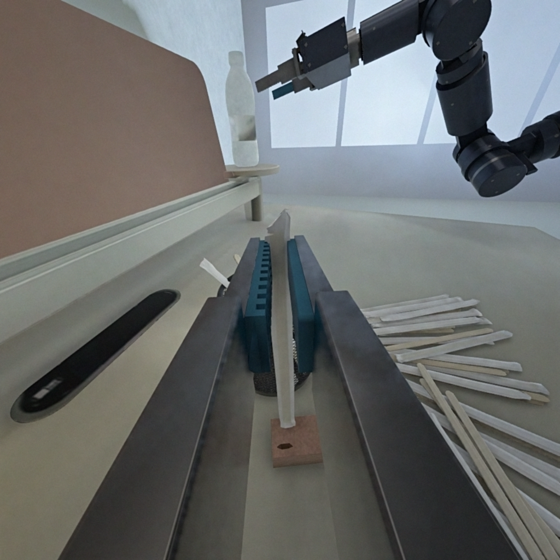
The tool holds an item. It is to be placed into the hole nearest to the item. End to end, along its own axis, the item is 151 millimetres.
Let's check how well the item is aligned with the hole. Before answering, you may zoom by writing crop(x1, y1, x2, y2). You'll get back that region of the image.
crop(230, 370, 330, 470)
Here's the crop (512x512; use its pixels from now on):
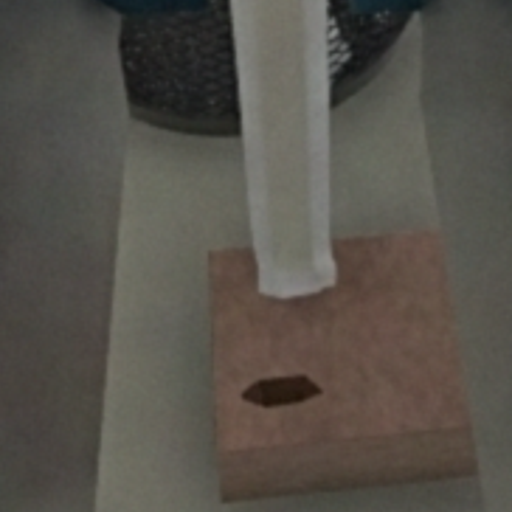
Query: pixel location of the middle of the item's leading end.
(296, 287)
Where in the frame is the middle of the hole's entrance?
(281, 391)
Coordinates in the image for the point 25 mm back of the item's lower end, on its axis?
(291, 190)
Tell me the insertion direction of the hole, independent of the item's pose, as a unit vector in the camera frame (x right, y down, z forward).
[0.03, 0.85, 0.53]
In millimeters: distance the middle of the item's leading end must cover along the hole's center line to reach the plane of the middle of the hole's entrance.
17 mm
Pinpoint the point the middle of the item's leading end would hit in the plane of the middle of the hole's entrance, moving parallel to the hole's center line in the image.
(298, 347)
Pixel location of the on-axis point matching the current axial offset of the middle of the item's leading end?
(279, 332)
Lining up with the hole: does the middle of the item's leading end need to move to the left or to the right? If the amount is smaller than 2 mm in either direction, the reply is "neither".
left
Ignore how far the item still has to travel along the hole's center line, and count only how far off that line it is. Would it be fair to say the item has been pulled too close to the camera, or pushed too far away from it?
pushed
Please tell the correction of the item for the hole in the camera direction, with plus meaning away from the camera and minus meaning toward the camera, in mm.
-5 mm
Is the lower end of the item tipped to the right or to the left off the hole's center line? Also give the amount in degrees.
right, 1 degree
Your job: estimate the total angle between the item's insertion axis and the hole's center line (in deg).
1 degree
